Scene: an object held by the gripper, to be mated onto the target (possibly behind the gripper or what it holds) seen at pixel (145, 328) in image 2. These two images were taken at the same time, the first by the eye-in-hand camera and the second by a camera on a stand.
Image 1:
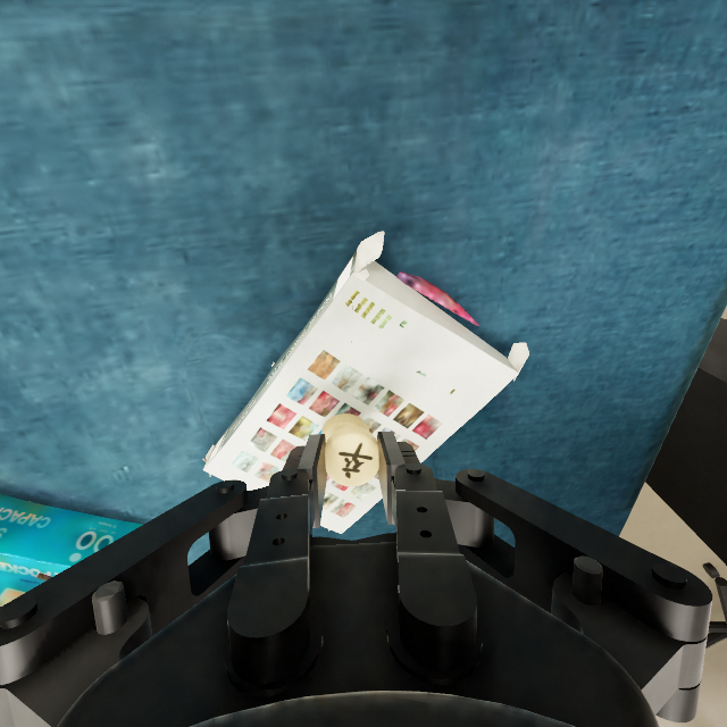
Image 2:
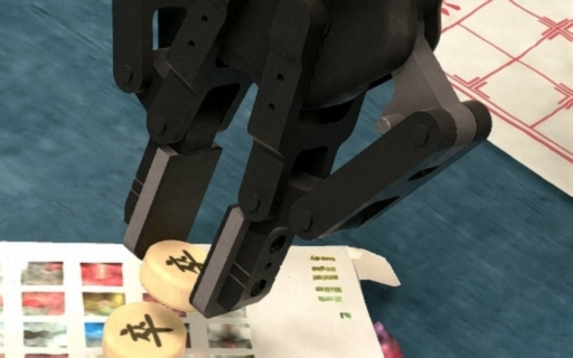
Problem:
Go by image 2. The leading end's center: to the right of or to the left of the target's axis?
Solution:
Right

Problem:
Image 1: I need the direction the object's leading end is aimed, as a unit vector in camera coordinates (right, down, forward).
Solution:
[-0.04, -0.13, 0.99]

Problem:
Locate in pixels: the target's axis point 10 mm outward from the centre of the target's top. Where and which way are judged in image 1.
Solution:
(344, 457)

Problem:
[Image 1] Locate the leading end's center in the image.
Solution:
(352, 451)

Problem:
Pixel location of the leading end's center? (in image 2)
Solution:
(177, 289)

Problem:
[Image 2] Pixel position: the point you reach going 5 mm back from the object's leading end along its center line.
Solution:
(182, 276)

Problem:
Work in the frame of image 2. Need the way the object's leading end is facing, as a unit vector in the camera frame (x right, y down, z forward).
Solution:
[-0.36, 0.82, 0.44]

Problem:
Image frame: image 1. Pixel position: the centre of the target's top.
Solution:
(345, 443)

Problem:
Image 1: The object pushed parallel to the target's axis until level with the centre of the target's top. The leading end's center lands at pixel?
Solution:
(352, 430)

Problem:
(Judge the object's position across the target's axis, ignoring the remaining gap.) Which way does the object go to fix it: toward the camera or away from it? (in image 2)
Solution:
Toward the camera, 3.2 mm.

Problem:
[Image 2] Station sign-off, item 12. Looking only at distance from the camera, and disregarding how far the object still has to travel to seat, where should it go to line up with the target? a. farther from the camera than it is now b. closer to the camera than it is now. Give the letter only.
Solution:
b

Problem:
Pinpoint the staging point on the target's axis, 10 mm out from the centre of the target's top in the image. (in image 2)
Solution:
(147, 306)

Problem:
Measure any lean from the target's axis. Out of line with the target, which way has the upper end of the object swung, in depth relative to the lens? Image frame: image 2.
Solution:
Away from the lens

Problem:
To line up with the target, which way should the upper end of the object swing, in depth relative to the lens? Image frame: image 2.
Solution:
Toward the lens

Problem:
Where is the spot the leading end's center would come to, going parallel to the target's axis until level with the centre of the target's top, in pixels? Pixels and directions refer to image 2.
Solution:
(173, 324)

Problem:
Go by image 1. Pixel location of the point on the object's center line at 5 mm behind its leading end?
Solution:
(352, 455)

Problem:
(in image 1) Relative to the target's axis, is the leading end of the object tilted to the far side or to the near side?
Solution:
Far side
